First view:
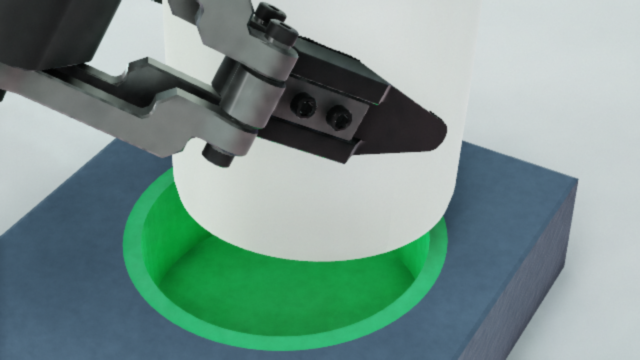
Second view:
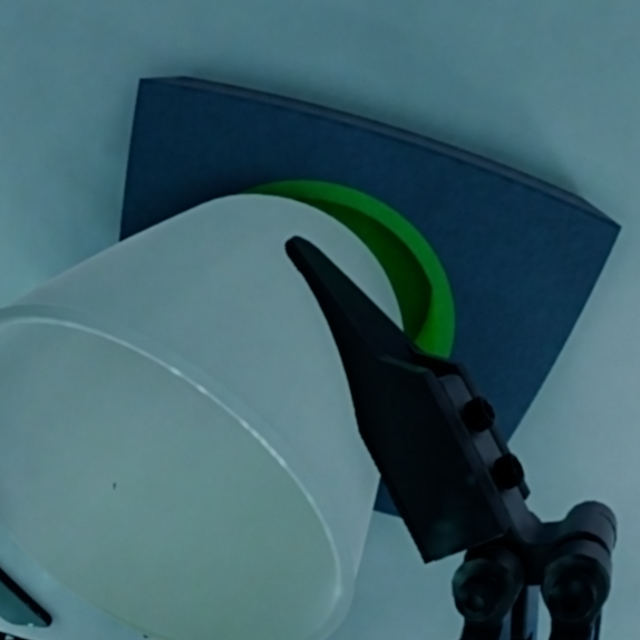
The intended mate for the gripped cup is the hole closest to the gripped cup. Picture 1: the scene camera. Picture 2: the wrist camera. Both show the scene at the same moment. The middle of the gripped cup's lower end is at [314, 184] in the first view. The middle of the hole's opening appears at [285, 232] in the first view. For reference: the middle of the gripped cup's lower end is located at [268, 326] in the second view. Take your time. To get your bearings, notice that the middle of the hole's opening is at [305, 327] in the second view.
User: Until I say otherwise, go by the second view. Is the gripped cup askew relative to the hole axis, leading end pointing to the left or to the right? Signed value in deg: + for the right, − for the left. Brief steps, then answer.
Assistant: Leading end at [268, 326]
50 mm back along its center line: [185, 434]
If it were straight, that would be at [212, 441]
The difference has a component of 28.6 px to the left
At about 4.97 px/mm, that's 28.6 / 4.97 = 5.8 mm
Its rear end leans asin(5.8 / 50) = 7° that way, so its leading end points to the right
Answer: 7
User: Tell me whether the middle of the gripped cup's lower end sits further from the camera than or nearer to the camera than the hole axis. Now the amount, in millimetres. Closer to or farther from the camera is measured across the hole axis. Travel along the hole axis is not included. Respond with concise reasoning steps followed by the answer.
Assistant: The second view: leading end at [268, 326], hole at [305, 327]
The first view: leading end at [314, 184], hole at [285, 232]
Let g be the gap along the axis, d the offset away from the second view's camera, and s the offset to the right in the second view
s ≈ -10.1 mm
In the second view it looks 2.9 mm out along the axis: 0.48 g + 0.87 d + 0.06 s = 2.9
In the first view it looks 12.9 mm out along the axis: 0.75 g + 0.41 d - 0.51 s = 12.9
Solving: g = 11.6 mm, d = -2.4 mm
Answer: nearer, 2.4 mm
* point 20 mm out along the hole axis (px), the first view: [283, 175]
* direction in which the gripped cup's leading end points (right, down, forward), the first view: [-0.04, 0.84, 0.54]
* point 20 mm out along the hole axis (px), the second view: [293, 362]
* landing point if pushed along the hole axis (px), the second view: [276, 308]
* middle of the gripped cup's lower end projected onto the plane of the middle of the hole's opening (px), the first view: [314, 216]
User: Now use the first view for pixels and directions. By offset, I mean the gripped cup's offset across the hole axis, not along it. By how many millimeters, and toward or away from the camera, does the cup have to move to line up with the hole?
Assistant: 6.5 mm toward the camera.
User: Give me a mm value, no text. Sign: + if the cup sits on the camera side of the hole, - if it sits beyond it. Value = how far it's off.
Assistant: -6.5
